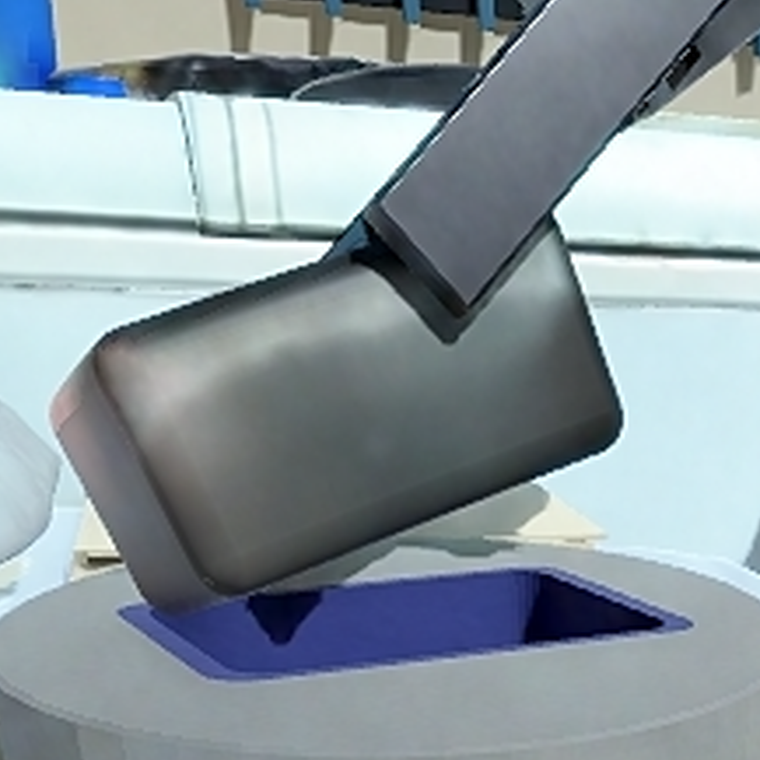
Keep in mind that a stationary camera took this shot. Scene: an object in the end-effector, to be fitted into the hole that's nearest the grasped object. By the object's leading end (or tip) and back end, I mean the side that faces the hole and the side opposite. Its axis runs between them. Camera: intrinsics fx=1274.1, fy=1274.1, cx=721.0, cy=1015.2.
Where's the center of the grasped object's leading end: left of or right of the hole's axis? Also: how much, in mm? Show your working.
Leading end at (393, 535), hole at (411, 617)
Gap along the axis ≈ 15.5 mm
Pushed straight in, it lands at (401, 621)
Its miss has a component of 10.9 px left
Scale that way ≈ 5.43 px/mm
Offset = 10.9 / 5.43 = 2.0 mm
Answer: 2.0 mm left

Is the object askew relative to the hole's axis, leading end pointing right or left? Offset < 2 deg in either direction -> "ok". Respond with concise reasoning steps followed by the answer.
Leading end at (393, 535)
30 mm back along its center line: (316, 359)
If it were straight, that would be at (377, 349)
The difference has a component of 63.3 px left
At about 6.09 px/mm, that's 63.3 / 6.09 = 10.4 mm
Its back end leans asin(10.4 / 30) = 20° that way, so its leading end points right
Answer: right

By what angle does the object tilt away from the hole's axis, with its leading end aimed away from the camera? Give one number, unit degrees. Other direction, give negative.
-10
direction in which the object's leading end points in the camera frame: [0.33, 0.84, 0.43]
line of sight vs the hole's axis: 75 deg
